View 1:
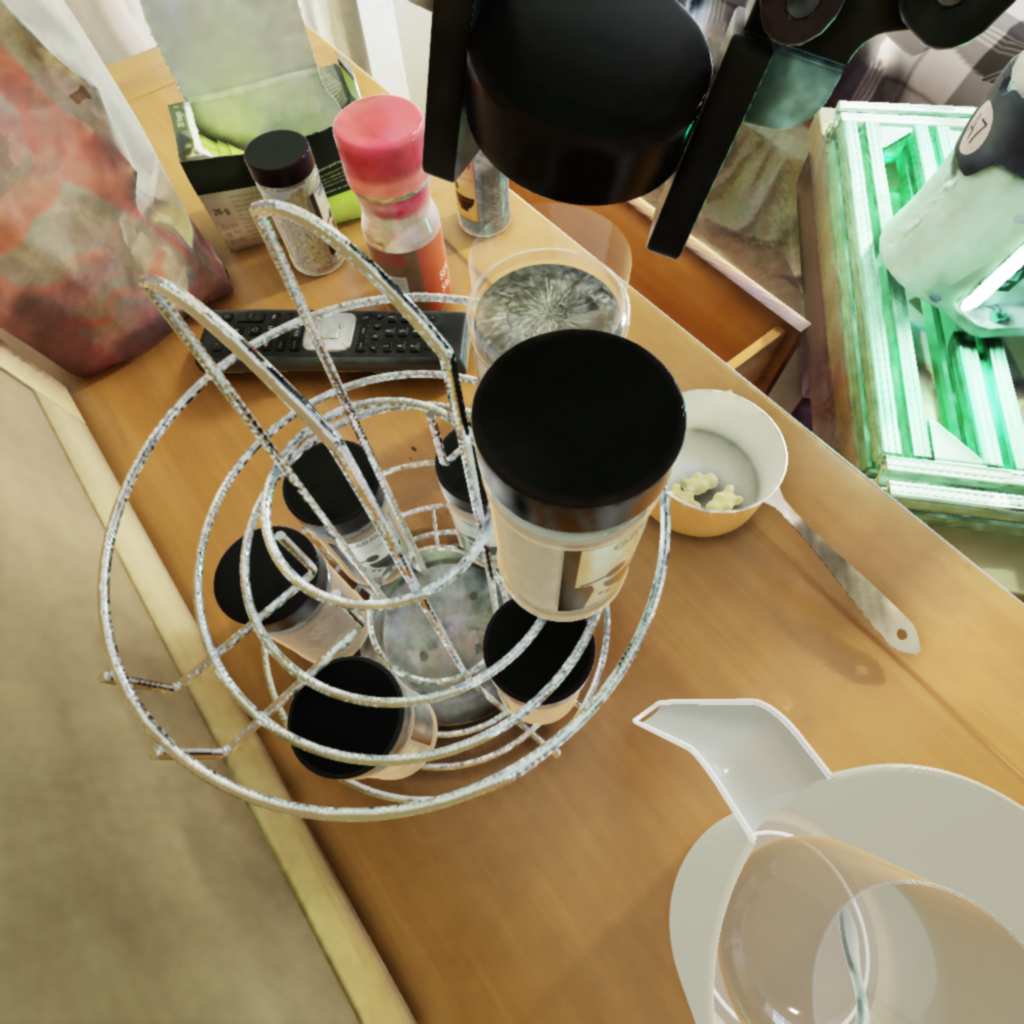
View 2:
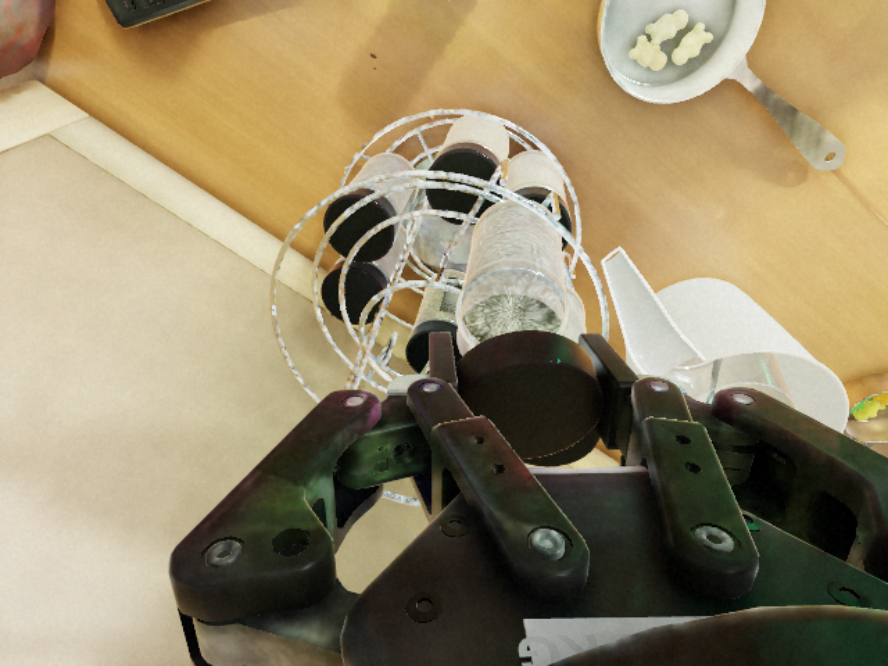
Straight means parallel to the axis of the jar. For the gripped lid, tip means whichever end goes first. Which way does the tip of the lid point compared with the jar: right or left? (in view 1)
Left

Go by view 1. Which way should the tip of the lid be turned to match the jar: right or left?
Right

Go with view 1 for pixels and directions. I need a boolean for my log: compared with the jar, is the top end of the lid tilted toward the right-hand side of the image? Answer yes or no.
yes

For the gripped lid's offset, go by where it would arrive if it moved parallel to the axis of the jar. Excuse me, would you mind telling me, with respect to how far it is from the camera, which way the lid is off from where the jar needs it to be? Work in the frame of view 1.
Too far from the camera

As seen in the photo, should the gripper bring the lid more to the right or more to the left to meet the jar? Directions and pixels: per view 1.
It should bring it more to the left.

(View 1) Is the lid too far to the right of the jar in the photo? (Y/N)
Y

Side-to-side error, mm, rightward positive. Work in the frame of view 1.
5 mm

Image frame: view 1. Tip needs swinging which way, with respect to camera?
Toward the camera.
